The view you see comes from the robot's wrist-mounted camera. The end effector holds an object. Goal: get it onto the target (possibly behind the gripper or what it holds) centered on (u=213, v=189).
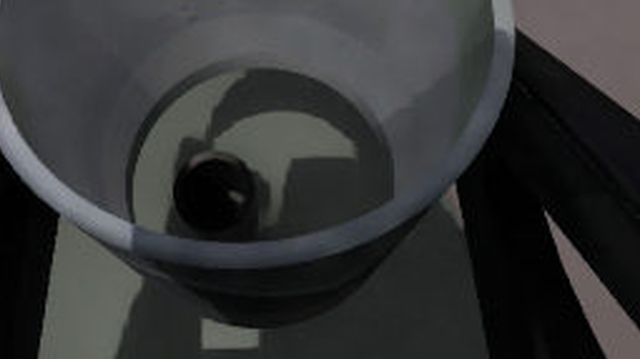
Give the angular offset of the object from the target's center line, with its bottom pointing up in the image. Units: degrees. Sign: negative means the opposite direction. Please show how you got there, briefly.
Bottom at [261, 178]
50 mm back along its center line: [249, 37]
If it were straight, that would be at [251, 79]
The difference has a component of 43.2 px up in the image
At about 8.04 px/mm, that's 43.2 / 8.04 = 5.4 mm
Its top leans asin(5.4 / 50) = 6° that way, so its bottom points down in the image
Final answer: -6

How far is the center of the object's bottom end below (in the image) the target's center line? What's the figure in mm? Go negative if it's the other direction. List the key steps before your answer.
Bottom at [261, 178], target at [213, 189]
Gap along the axis ≈ 13.6 mm
Pushed straight on, it lands at [262, 192]
Its miss has a component of 3.0 px down in the image
Scale that way ≈ 4.56 px/mm
Offset = 3.0 / 4.56 = 0.7 mm
Final answer: 0.7

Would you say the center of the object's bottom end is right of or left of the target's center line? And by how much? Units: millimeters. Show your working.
Bottom at [261, 178], target at [213, 189]
Gap along the axis ≈ 13.6 mm
Pushed straight on, it lands at [262, 192]
Its miss has a component of 49.1 px right
Scale that way ≈ 4.56 px/mm
Offset = 49.1 / 4.56 = 10.8 mm
Final answer: Right, 10.8 mm

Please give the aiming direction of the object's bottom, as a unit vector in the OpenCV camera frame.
[0.00, 0.47, 0.88]

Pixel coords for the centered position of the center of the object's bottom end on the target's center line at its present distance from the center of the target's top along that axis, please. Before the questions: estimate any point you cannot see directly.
[206, 175]
